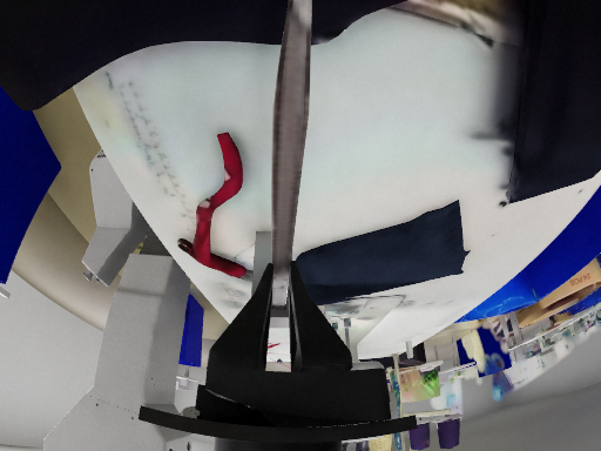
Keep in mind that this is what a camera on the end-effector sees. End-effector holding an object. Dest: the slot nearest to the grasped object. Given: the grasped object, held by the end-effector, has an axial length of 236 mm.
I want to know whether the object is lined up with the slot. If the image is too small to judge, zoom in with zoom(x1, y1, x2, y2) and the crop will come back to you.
zoom(210, 250, 330, 370)
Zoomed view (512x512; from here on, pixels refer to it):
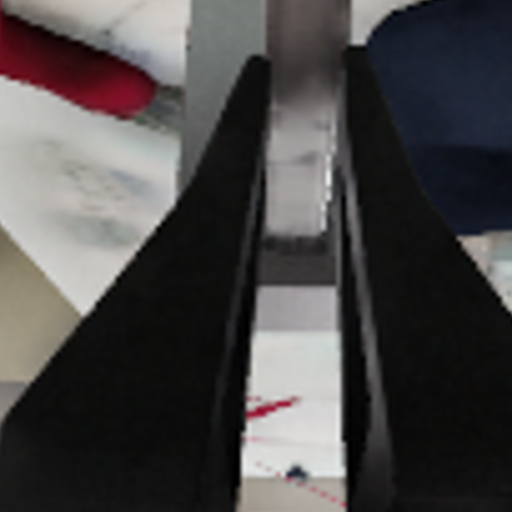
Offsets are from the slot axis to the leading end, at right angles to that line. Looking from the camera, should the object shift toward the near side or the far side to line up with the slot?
Near side
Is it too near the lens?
No
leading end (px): (296, 230)
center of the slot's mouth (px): (295, 245)
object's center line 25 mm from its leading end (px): (298, 186)
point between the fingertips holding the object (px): (305, 73)
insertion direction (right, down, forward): [-0.07, 0.61, 0.79]
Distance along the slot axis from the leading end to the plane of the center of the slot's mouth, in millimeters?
Unclear from this far: roughly 0 to 14 mm. A closer look would help.
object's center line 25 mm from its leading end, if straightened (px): (296, 184)
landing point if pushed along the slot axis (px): (296, 235)
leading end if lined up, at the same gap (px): (295, 240)
